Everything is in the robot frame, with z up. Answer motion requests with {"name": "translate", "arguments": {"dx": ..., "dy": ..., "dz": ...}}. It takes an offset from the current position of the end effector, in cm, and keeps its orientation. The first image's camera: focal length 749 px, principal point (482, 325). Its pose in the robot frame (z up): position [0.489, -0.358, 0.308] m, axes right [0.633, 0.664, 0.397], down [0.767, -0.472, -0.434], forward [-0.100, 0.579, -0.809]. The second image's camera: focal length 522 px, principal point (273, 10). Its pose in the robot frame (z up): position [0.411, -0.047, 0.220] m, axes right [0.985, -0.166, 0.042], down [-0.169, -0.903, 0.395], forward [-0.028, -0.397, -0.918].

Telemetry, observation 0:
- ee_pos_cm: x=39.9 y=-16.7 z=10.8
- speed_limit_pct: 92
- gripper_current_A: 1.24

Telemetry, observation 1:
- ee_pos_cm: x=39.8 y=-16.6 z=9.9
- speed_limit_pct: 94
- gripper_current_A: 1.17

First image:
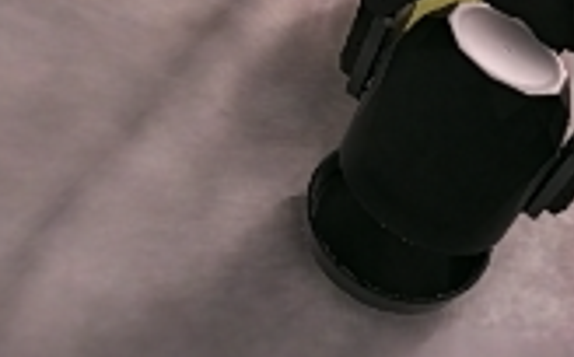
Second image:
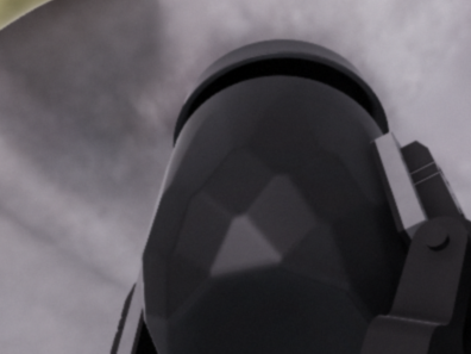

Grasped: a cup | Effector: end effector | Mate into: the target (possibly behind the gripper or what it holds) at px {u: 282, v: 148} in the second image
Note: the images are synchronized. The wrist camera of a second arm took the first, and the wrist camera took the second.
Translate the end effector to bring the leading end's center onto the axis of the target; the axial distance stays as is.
{"name": "translate", "arguments": {"dx": 0.1, "dy": -0.5, "dz": 0.0}}
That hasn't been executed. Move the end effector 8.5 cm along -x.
{"name": "translate", "arguments": {"dx": -8.5, "dy": 0.0, "dz": 0.0}}
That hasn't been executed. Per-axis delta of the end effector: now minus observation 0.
x=-0.1 y=0.1 z=-0.9
